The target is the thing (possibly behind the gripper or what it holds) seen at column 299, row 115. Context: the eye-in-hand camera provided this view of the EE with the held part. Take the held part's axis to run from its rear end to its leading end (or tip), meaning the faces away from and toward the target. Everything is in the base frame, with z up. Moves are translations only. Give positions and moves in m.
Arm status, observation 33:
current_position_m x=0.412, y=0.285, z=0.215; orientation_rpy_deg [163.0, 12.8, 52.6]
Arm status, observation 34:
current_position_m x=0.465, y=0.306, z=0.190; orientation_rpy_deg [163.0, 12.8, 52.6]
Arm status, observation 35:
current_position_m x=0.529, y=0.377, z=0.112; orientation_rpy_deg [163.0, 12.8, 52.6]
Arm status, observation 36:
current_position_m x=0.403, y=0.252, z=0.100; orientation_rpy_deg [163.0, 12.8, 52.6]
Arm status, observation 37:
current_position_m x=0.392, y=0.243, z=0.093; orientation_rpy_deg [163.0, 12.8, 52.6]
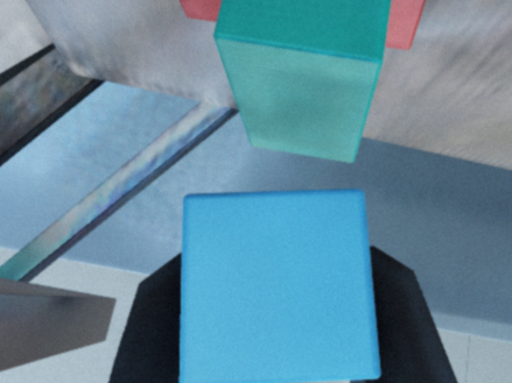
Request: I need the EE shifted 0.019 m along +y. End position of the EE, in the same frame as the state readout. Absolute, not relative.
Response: x=0.392, y=0.262, z=0.093

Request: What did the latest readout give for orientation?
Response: [163.0, 12.8, 52.6]

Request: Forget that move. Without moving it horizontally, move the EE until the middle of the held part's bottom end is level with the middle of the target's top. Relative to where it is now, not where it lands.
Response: x=0.000, y=0.000, z=-0.025
